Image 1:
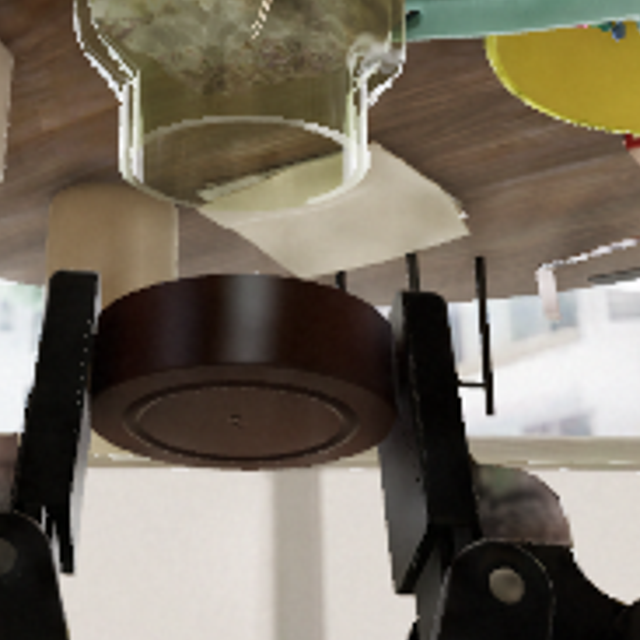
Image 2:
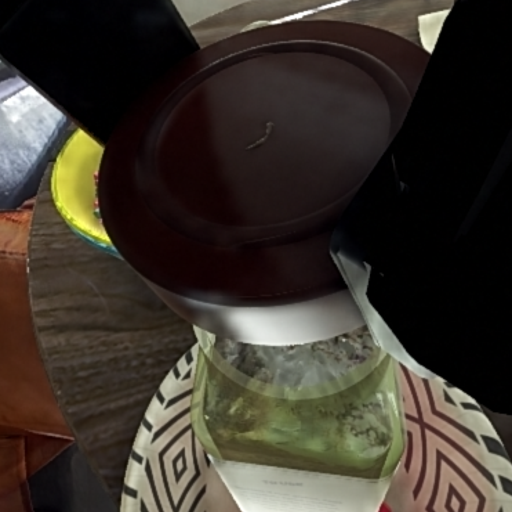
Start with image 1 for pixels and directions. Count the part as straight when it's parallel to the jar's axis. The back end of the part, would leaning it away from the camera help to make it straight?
Yes
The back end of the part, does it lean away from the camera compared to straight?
No
